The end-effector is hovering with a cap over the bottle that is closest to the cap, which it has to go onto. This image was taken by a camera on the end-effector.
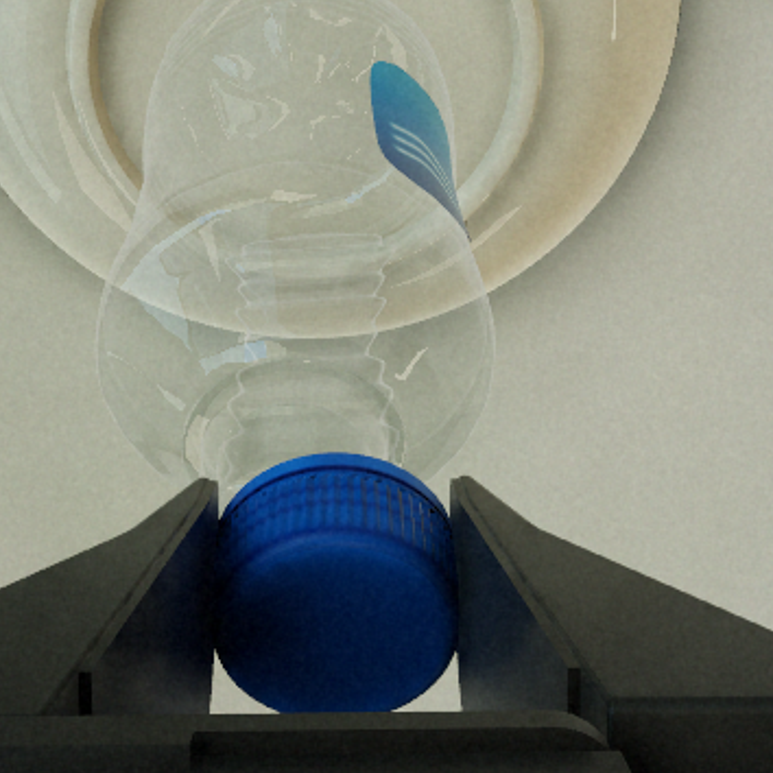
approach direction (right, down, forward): [-0.02, -0.57, 0.82]
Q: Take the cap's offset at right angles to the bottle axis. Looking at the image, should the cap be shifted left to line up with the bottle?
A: Yes
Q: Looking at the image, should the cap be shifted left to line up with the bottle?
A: Yes
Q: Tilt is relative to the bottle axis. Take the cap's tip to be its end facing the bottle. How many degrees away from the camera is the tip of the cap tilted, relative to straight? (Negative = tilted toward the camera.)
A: 4°
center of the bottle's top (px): (293, 528)
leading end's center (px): (334, 550)
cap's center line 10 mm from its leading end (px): (335, 601)
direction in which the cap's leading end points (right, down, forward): [-0.03, -0.51, 0.86]
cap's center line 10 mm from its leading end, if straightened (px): (335, 605)
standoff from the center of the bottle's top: 4 mm
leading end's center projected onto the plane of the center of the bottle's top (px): (334, 529)
